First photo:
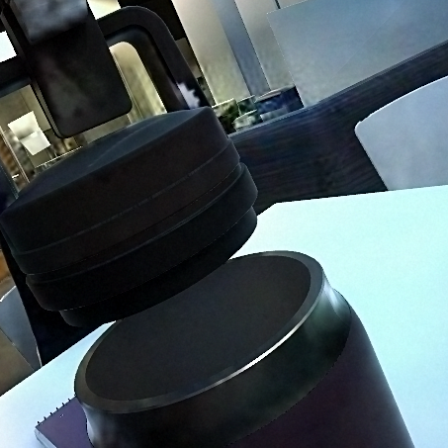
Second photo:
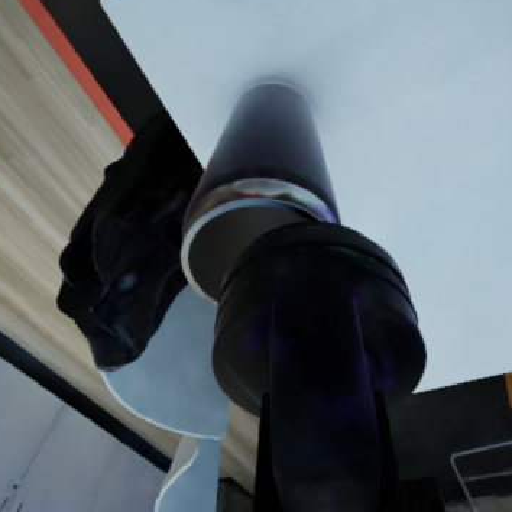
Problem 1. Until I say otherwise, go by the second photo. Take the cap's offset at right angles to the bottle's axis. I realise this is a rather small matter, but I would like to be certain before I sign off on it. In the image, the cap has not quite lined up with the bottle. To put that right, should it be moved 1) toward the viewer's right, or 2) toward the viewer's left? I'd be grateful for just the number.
2

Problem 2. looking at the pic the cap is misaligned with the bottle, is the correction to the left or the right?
to the left

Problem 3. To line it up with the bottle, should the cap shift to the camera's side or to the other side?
the other side

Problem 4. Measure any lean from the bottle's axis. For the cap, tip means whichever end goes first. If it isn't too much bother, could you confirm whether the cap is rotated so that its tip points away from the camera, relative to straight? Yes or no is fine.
Yes
